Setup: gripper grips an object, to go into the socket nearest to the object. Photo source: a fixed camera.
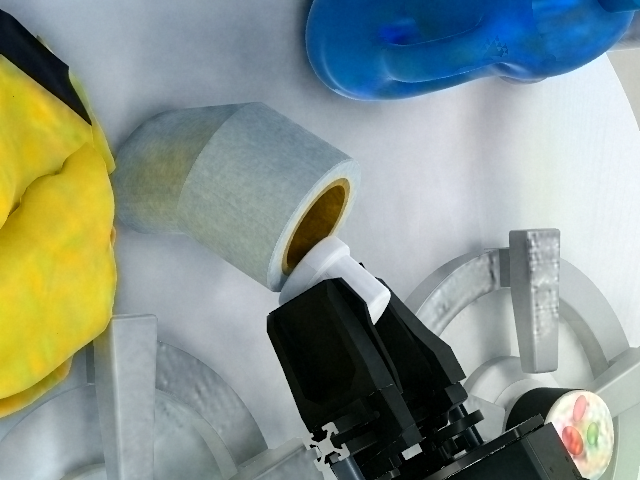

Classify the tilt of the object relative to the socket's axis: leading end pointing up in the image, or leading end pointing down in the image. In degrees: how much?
Up, 5°

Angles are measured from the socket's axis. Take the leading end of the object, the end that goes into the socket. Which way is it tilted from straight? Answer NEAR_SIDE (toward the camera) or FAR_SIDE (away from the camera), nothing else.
NEAR_SIDE

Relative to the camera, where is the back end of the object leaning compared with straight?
Away from the camera

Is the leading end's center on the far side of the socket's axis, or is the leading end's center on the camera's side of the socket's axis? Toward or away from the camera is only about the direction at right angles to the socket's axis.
Far side

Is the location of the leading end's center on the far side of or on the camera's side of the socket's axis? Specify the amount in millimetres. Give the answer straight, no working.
Far side, 8.1 mm
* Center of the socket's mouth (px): (316, 227)
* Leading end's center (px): (306, 270)
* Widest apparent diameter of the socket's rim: 97 px
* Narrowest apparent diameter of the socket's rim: 30 px
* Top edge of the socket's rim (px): (342, 186)
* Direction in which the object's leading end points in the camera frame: [-0.76, -0.60, 0.25]
